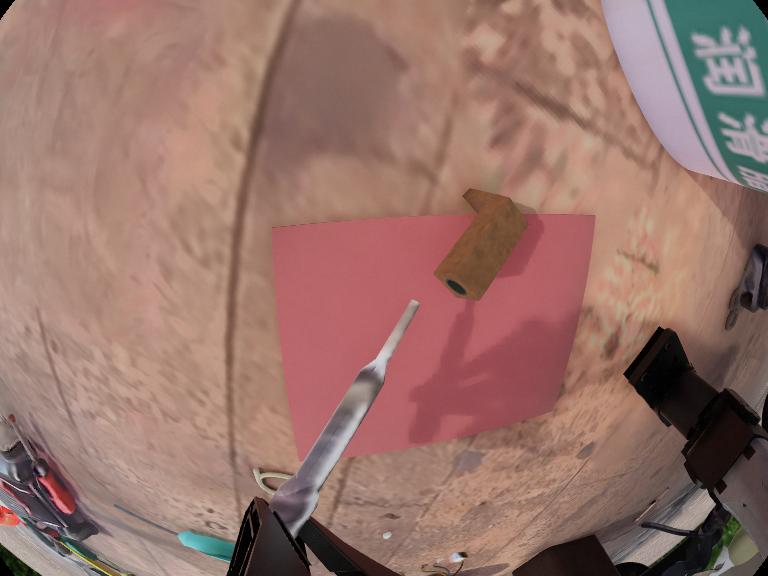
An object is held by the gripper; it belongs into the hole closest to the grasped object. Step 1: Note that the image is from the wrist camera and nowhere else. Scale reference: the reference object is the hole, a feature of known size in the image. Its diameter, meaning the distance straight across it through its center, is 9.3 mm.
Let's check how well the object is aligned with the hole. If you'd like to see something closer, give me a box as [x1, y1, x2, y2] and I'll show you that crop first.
[330, 210, 480, 360]
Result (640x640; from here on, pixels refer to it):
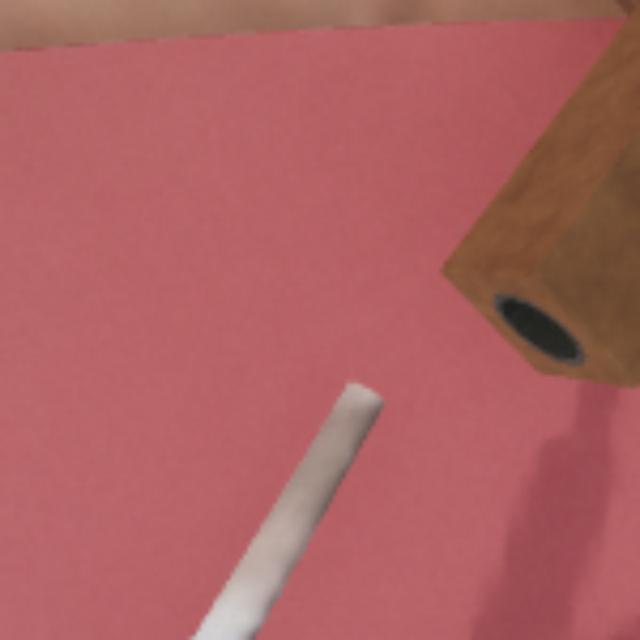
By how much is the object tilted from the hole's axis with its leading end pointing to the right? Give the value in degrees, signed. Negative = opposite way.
-8
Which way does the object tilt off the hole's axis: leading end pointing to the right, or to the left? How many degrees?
left, 8°
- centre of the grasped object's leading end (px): (366,392)
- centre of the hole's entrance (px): (539,330)
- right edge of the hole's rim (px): (576,358)
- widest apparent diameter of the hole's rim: 93 px
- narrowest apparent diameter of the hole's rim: 30 px
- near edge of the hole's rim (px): (549,318)
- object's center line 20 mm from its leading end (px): (261,575)
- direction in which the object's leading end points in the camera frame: [0.50, -0.84, 0.19]
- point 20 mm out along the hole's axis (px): (419,492)
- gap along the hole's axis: 15 mm
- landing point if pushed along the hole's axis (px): (460,270)
